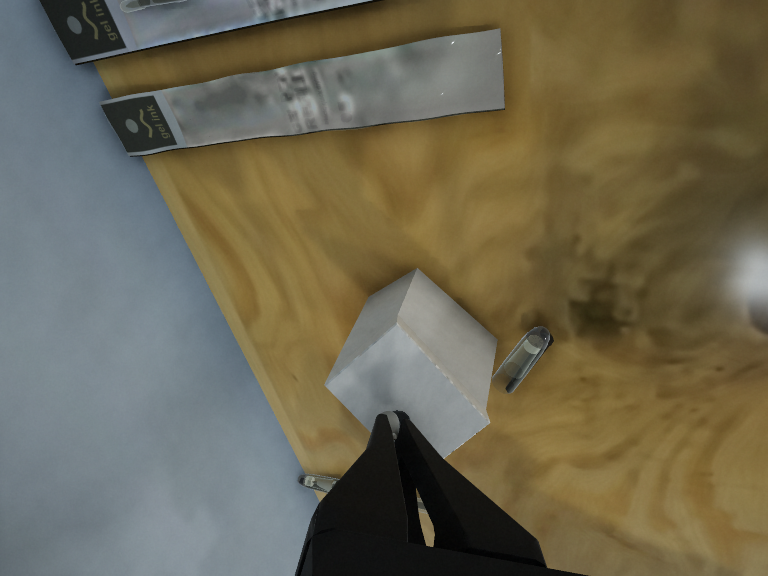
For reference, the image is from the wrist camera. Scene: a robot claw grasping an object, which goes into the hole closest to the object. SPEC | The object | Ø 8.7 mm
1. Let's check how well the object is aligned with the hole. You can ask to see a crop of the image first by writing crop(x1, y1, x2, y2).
crop(350, 360, 450, 460)
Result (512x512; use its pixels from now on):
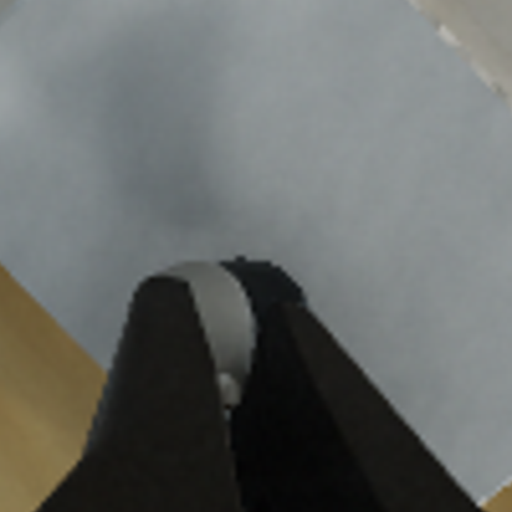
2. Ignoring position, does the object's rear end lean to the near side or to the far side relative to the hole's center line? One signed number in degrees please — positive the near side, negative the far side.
8
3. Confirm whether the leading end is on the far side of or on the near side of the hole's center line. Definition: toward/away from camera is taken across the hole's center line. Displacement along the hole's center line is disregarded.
near side
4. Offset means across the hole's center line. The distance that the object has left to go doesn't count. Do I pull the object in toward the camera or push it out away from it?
Push it out away from the camera, 3 mm.
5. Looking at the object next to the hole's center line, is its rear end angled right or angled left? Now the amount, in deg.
right, 11°
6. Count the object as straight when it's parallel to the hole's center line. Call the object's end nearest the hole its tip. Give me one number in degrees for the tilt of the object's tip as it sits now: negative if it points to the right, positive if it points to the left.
+11°
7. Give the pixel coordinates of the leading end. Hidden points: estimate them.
(192, 315)
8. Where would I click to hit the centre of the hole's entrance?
(244, 319)
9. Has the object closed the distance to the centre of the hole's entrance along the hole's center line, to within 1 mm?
no
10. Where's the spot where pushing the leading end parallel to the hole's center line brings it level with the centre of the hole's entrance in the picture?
(196, 282)
